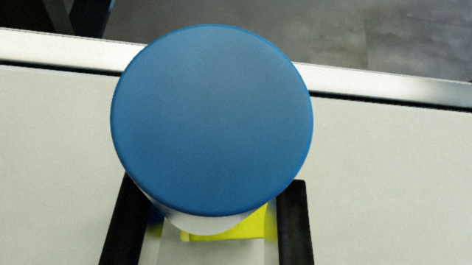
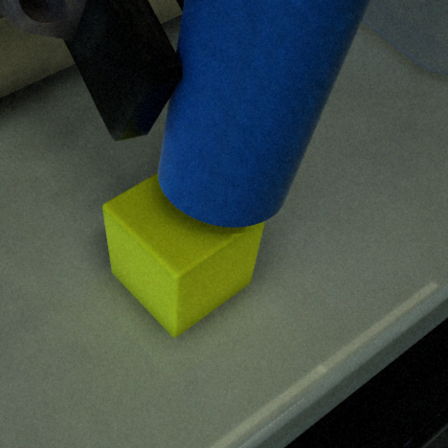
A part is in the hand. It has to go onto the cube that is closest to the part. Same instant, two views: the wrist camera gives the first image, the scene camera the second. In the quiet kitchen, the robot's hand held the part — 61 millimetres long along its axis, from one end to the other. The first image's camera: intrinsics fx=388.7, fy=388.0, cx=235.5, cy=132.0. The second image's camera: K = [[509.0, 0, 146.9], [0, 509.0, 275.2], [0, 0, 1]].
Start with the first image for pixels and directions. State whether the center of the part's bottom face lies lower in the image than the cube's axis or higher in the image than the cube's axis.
higher
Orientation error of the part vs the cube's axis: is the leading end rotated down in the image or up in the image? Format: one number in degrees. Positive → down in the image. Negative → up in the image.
1
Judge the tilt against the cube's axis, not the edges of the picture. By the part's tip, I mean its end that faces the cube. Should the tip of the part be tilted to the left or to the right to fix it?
The tip should be tilted to the left.
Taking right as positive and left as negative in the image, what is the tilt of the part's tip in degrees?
7°
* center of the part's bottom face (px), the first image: [206, 182]
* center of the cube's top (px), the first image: [233, 193]
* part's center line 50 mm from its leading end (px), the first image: [215, 135]
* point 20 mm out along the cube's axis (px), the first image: [250, 184]
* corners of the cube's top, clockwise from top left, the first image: [187, 148], [273, 149], [280, 238], [188, 242]
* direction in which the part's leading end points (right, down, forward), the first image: [-0.10, 0.29, 0.95]
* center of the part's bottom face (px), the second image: [222, 181]
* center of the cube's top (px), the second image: [183, 208]
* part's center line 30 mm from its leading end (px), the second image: [255, 57]
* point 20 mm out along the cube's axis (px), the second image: [186, 141]
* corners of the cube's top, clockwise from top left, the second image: [99, 203], [188, 151], [269, 214], [176, 278]
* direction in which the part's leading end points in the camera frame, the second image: [-0.09, 0.62, 0.78]
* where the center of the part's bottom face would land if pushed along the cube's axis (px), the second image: [220, 196]
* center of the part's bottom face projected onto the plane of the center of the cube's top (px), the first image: [203, 185]
